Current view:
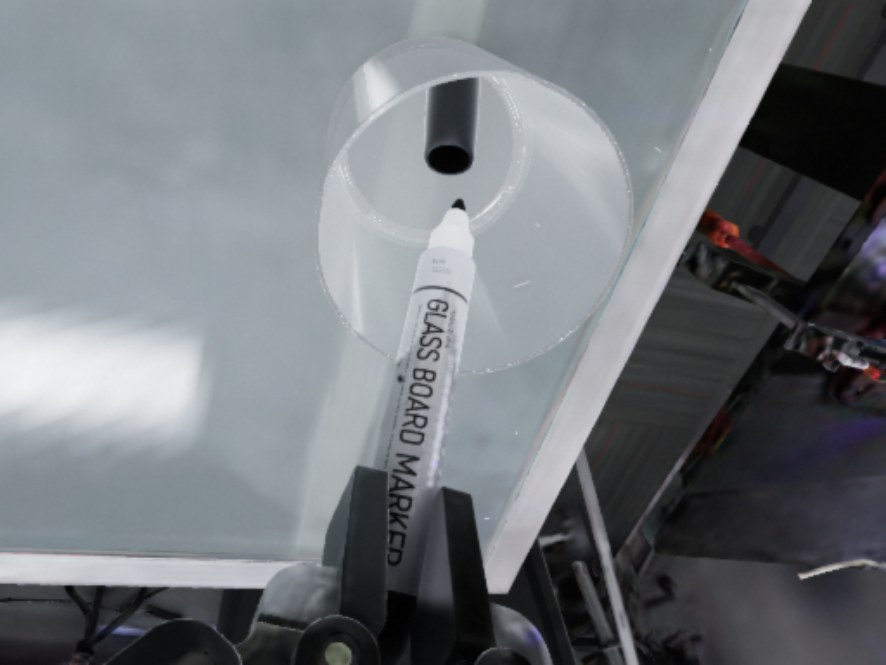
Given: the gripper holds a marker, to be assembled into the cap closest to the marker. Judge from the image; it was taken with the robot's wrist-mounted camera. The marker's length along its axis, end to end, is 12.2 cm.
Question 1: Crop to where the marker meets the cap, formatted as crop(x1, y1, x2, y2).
crop(340, 90, 550, 300)
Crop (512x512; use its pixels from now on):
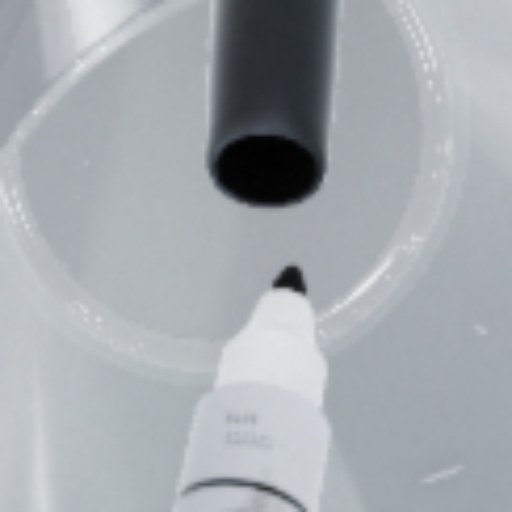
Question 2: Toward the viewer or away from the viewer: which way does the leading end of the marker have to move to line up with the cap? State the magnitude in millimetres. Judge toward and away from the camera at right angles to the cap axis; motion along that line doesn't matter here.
2.4 mm away
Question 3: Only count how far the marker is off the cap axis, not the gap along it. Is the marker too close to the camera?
Yes.
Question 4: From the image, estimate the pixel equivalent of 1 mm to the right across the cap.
7.7
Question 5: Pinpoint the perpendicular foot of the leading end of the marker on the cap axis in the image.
(259, 277)
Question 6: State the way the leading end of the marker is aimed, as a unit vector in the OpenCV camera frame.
[0.16, -0.86, 0.49]
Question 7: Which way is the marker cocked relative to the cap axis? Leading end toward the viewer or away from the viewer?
Away
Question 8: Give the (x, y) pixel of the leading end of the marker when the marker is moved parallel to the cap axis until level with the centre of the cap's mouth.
(299, 159)
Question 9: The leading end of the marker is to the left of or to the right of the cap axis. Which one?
Right
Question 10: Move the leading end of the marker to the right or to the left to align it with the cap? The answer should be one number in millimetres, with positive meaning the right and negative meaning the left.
-4.1
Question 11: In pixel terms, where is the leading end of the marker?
(293, 267)
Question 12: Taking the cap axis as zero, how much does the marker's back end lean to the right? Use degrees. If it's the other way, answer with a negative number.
-6
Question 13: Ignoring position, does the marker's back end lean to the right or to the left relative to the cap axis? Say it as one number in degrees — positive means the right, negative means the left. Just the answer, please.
-6
